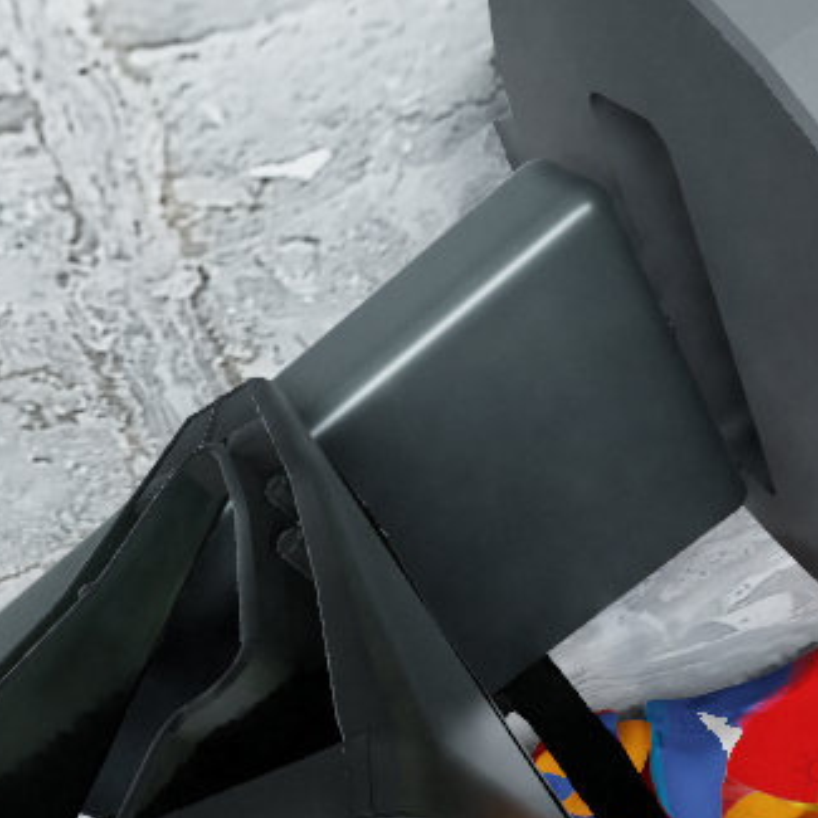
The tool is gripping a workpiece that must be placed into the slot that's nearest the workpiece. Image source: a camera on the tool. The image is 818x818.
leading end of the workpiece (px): (664,344)
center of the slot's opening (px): (695,324)
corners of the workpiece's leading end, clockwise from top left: (543,146), (608,176), (757,497), (698,448)
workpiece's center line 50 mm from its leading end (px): (410,545)
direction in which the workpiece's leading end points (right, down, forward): [0.78, -0.62, -0.12]
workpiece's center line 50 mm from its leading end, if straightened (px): (394,521)
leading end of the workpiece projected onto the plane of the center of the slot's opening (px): (686,329)
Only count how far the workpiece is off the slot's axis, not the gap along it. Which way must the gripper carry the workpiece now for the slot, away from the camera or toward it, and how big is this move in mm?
Toward the camera, 6 mm.
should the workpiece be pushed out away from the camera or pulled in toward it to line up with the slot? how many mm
pulled in toward the camera, 6 mm
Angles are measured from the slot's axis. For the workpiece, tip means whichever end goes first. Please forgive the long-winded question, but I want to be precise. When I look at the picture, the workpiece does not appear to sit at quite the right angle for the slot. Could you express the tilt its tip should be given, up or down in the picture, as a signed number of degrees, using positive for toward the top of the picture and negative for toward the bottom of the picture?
-5°
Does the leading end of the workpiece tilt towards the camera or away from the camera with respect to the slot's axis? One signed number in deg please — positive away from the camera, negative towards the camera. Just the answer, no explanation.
1
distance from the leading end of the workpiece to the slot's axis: 6 mm
